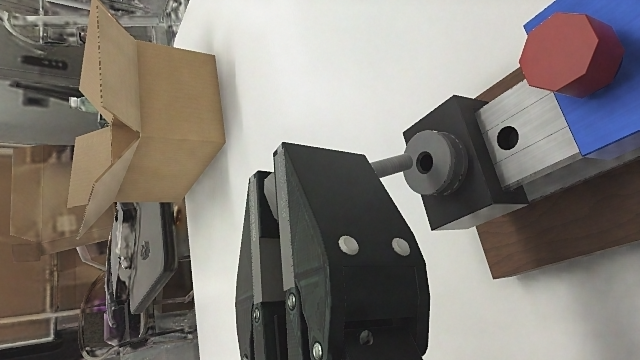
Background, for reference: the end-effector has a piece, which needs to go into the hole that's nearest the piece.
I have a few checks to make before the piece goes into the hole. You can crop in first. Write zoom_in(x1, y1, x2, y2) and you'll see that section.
zoom_in(350, 120, 450, 220)
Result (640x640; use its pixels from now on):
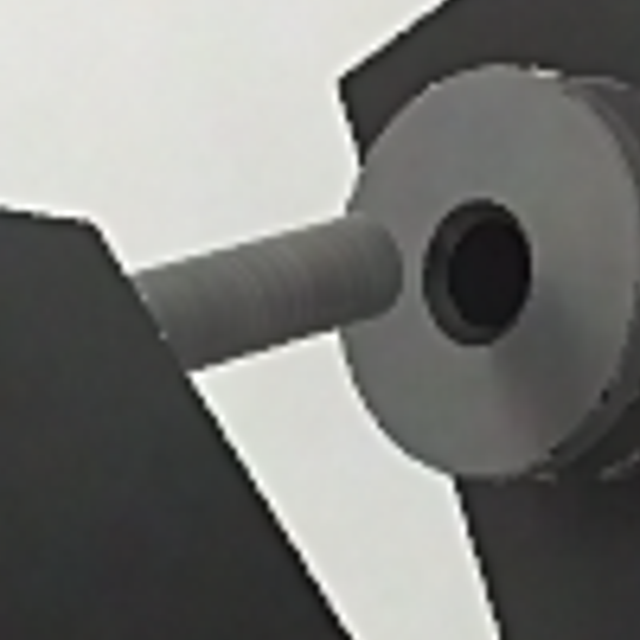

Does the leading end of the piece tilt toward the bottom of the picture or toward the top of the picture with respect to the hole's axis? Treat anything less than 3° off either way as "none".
up

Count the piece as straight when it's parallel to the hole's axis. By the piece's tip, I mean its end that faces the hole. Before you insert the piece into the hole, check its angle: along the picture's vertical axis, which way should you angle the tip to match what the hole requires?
Down

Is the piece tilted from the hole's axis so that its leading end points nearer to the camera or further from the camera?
further

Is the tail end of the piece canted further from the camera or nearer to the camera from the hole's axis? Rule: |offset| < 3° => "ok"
nearer

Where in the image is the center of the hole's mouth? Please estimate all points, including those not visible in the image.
[476, 273]

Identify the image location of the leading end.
[372, 263]

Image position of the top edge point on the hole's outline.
[482, 210]

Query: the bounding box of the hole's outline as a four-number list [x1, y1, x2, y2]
[430, 210, 524, 335]

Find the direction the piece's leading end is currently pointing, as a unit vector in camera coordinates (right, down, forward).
[0.78, -0.21, 0.59]

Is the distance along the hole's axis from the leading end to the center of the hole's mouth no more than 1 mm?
no

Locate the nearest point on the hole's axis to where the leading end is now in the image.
[367, 265]

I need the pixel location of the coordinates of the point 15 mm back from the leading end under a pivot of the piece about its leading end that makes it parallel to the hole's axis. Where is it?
[166, 247]

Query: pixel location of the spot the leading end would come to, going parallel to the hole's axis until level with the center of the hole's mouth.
[481, 271]

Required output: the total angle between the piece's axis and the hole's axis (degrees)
15°
